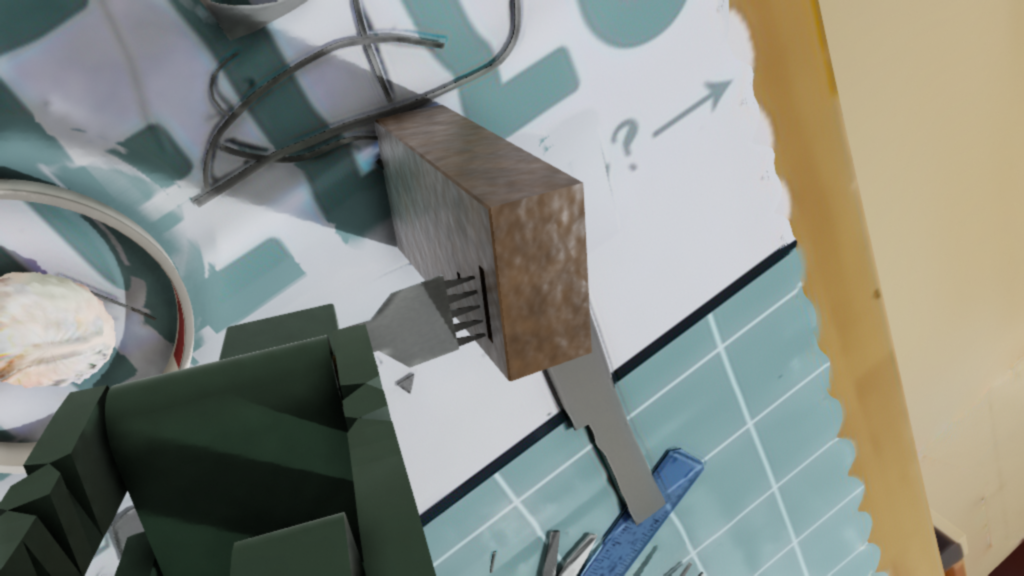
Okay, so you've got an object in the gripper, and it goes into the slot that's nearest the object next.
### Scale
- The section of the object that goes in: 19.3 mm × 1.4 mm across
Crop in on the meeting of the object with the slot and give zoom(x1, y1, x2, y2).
zoom(370, 230, 540, 400)
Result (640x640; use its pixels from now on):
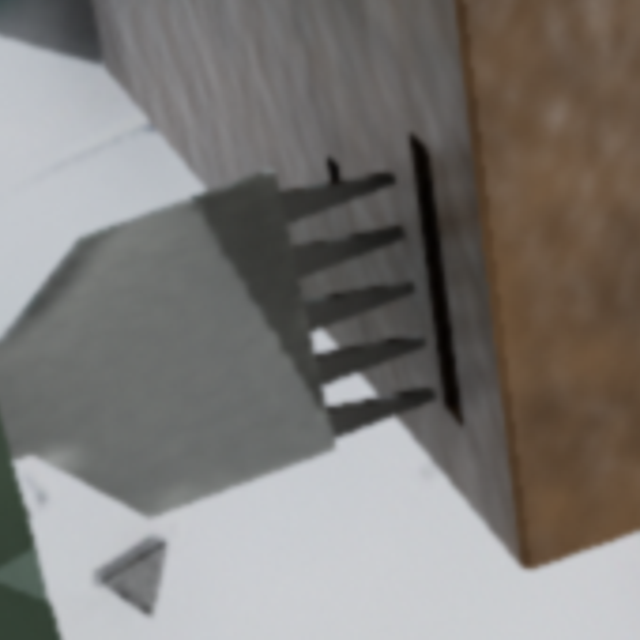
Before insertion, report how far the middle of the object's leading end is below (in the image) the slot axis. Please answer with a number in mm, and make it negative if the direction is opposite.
-0.3
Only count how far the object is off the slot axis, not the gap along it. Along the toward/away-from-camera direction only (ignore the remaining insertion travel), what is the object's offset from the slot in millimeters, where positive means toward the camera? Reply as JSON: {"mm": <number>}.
{"mm": -3.1}
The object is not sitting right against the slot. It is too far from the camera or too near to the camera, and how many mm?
Too far from the camera, by 3.1 mm.
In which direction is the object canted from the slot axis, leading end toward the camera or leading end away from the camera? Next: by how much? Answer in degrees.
away, 0.9°
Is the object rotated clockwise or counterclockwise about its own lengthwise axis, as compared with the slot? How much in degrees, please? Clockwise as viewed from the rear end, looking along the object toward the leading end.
counterclockwise, 18.5°
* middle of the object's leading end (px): (416, 284)
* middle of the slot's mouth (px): (437, 282)
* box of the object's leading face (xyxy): [387, 169, 445, 397]
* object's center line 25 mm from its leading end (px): (55, 393)
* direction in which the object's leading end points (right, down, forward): [0.90, -0.27, 0.35]
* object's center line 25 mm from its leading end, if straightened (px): (55, 397)
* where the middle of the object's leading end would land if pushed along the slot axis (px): (422, 282)
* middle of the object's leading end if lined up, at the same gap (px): (430, 284)
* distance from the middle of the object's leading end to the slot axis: 3.1 mm
